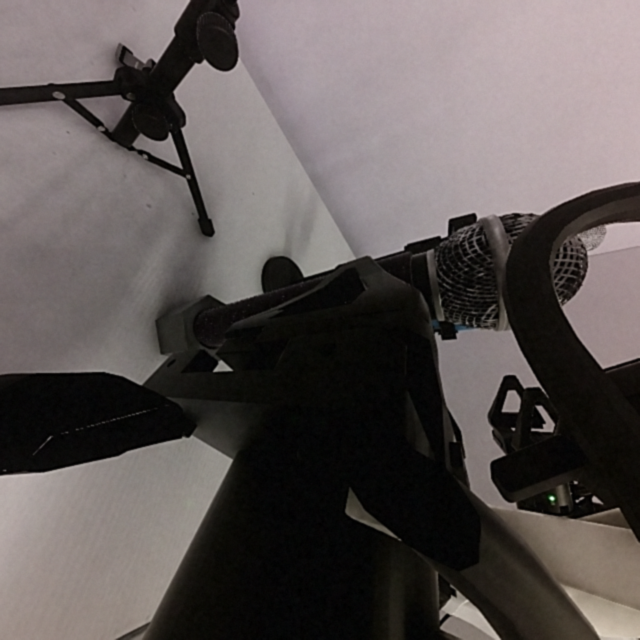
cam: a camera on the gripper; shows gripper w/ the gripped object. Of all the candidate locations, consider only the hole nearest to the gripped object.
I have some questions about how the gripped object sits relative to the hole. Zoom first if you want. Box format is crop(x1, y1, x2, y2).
crop(160, 270, 260, 370)
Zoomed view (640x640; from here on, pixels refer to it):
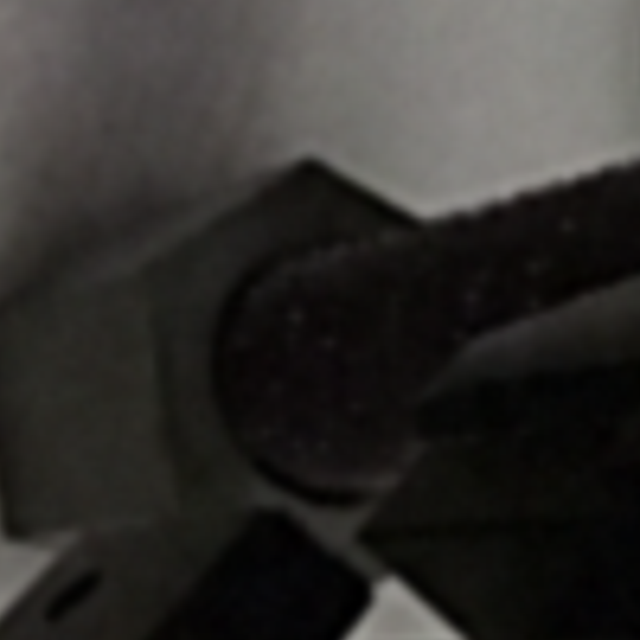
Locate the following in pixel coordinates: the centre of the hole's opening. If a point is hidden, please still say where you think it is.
x=349, y=370
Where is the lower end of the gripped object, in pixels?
x=340, y=371
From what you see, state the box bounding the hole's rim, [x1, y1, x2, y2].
[211, 234, 465, 508]
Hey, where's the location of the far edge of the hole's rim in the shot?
x=462, y=346
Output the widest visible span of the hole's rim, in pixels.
278 px
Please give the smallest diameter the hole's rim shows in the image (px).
251 px
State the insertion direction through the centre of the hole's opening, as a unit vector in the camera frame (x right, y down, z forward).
[-0.85, 0.14, 0.50]
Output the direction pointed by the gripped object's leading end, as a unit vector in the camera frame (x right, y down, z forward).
[-0.85, 0.13, 0.51]
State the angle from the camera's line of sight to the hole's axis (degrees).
35 degrees
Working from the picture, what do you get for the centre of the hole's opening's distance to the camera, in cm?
23.7 cm
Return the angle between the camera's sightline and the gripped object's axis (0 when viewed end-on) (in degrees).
33 degrees
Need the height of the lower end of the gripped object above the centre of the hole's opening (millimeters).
2.6 mm
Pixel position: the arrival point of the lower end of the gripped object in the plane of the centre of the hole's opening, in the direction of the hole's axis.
x=329, y=373
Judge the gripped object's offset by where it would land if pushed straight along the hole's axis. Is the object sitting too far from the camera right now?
No
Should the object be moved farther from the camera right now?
Yes
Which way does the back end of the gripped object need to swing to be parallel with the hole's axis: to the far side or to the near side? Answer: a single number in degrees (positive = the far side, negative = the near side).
1
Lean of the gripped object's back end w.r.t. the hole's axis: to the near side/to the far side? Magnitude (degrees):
near side, 1 degree
